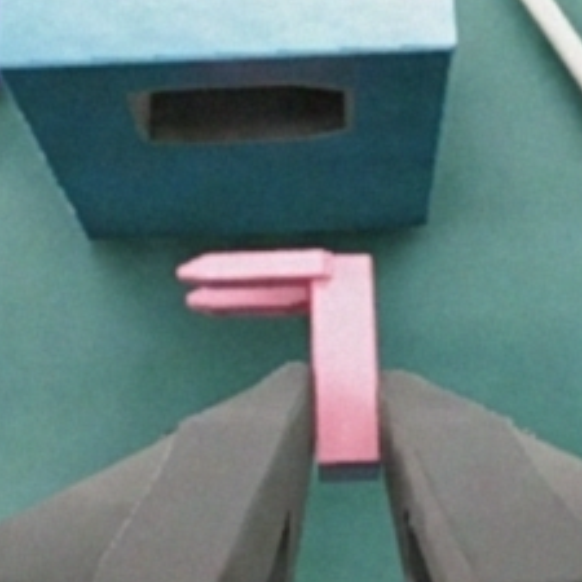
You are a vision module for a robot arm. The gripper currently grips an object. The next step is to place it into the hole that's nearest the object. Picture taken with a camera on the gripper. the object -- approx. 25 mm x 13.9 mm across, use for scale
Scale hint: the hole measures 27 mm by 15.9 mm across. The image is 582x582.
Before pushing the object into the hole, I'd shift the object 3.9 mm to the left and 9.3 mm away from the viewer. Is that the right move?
Not yet. That move goes the wrong way. Swing the object's back end 4 degrees away from the viewer, pivoting on its leading end. Shift the object 3.9 mm to the left and 9.3 mm toward the viewer. Then slide it straight in.
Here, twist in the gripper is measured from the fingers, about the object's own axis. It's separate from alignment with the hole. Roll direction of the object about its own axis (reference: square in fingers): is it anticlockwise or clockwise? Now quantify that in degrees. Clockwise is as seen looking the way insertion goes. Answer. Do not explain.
0 degrees
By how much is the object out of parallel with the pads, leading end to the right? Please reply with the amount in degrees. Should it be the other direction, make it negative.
-2
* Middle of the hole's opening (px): [244, 114]
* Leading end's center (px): [276, 273]
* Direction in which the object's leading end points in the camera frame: [-0.04, -0.89, 0.45]
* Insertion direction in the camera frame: [-0.04, -0.92, 0.39]
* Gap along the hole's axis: 19.2 mm
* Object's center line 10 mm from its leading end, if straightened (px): [278, 345]
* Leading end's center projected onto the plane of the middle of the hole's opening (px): [273, 144]
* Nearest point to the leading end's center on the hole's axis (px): [246, 249]
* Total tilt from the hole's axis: 4 degrees
